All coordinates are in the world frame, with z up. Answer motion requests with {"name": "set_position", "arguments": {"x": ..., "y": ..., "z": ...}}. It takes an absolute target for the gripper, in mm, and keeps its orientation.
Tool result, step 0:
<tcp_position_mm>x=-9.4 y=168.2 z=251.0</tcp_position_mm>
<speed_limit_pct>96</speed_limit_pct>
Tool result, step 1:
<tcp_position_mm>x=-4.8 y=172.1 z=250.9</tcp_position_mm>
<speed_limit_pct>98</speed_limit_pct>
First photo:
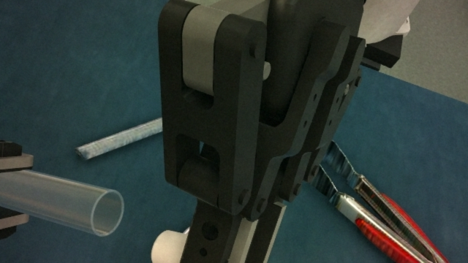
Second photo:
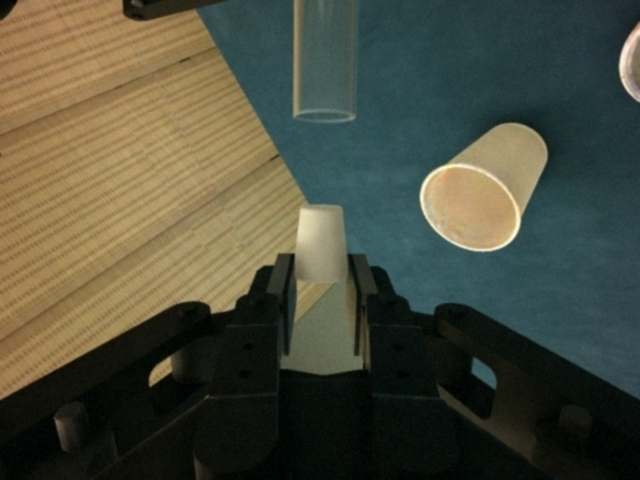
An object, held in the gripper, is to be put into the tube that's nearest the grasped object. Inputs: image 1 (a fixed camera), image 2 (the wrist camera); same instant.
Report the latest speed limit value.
98%

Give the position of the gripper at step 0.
x=-9.4 y=168.2 z=251.0

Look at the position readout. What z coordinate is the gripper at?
250.9 mm
